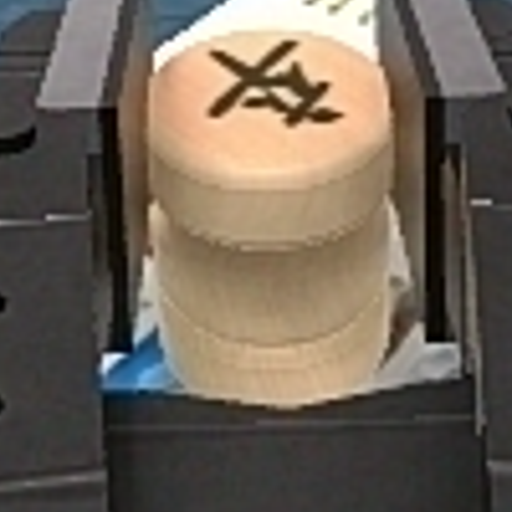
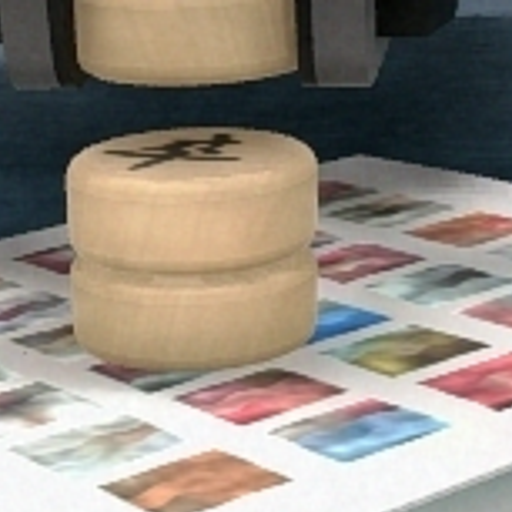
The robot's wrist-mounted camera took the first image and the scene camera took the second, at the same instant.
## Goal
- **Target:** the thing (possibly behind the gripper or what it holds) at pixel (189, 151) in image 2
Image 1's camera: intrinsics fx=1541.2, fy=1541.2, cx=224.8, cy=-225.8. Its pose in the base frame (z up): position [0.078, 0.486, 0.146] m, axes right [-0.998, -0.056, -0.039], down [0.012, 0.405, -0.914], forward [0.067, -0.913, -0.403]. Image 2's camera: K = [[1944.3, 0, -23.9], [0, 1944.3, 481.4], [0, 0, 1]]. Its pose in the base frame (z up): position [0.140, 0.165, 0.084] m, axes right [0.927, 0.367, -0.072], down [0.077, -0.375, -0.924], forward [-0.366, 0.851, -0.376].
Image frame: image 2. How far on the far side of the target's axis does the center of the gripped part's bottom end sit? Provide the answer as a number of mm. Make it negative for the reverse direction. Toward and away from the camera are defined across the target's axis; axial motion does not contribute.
6
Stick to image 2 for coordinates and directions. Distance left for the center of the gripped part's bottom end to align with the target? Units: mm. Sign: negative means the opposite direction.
1
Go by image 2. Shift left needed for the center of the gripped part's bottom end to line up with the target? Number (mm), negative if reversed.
1
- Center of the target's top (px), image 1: (270, 194)
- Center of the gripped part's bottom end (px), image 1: (270, 171)
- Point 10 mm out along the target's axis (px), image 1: (267, 116)
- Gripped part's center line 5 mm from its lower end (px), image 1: (268, 130)
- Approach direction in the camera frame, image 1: [0.04, 0.91, 0.40]
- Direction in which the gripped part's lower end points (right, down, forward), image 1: [0.04, 0.92, 0.40]
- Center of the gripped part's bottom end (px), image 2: (200, 64)
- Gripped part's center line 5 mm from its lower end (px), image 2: (198, 15)
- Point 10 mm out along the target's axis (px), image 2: (186, 52)
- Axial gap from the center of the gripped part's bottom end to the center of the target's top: 8 mm
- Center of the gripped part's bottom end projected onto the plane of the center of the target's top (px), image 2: (202, 138)
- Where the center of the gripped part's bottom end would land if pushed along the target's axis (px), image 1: (272, 232)
